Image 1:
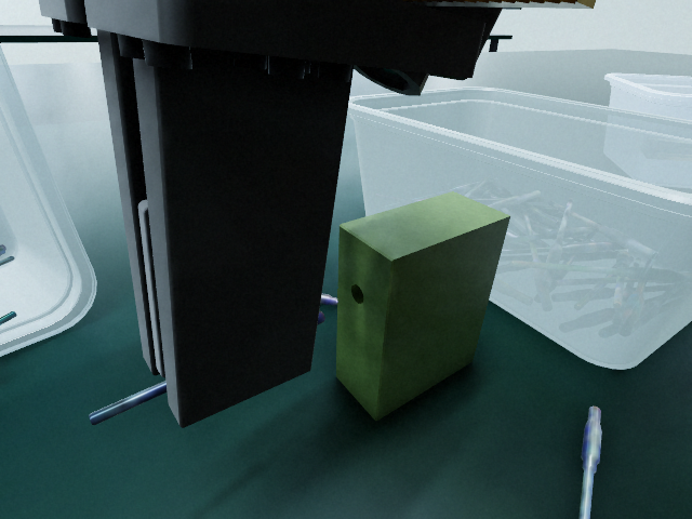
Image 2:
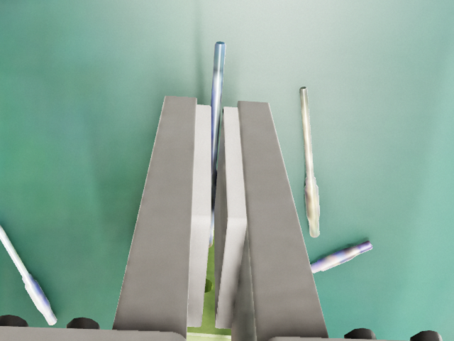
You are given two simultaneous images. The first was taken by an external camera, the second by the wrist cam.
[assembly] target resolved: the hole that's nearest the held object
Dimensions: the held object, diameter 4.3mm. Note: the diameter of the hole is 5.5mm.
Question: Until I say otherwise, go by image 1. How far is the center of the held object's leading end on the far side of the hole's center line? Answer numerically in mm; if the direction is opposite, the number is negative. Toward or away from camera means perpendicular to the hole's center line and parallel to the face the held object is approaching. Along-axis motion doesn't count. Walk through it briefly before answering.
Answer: Image 1: leading end at (322, 316), hole at (357, 294)
Image 2: leading end at (206, 245), hole at (202, 285)
Let g be the gap along the axis, d the offset away from image 1's camera, and s the offset downward in image 1
s ≈ 1.8 mm
In image 1 it looks 10.2 mm out along the axis: 0.86 g + 0.5 d = 10.2
In image 2 it looks -0.8 mm across the axis (right is positive): 0.65 d - 0.76 s = -0.8
Solving: g = 11.4 mm, d = 0.9 mm
Final answer: 0.9
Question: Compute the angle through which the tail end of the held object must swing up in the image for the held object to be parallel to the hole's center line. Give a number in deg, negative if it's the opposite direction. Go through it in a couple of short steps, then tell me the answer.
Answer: Leading end at (322, 316)
50 mm back along its center line: (97, 417)
If it were straight, that would be at (96, 410)
The difference has a component of 6.3 px down in the image
At about 5.52 px/mm, that's 6.3 / 5.52 = 1.1 mm
Its tail end leans asin(1.1 / 50) = 1° that way, so its leading end points up in the image
Final answer: 1
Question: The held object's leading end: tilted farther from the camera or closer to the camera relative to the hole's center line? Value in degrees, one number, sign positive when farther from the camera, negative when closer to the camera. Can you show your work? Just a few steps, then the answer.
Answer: If it were straight, the held object would be seen about 65° from end-on
It's seen about 61° from end-on
Its tail end leans 65 - 61 = 4° closer to the camera, so its leading end points farther from the camera
Final answer: 4
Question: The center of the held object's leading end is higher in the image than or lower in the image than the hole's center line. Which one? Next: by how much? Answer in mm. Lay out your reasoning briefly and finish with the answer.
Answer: Leading end at (322, 316), hole at (357, 294)
Gap along the axis ≈ 11.2 mm
Pushed straight in, it lands at (358, 301)
Its miss has a component of 6.8 px down in the image
Scale that way ≈ 3.84 px/mm
Offset = 6.8 / 3.84 = 1.8 mm
Final answer: 1.8 mm lower
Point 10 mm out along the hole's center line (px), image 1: (325, 307)
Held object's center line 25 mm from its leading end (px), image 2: (212, 157)
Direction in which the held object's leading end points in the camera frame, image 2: [-0.08, 0.85, 0.52]
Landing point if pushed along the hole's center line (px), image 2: (200, 279)
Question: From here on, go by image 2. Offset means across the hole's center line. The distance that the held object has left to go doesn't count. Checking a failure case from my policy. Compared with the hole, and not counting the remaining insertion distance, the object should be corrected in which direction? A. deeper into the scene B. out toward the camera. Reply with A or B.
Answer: B
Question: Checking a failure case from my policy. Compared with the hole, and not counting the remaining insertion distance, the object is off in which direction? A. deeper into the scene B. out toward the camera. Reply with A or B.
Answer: A
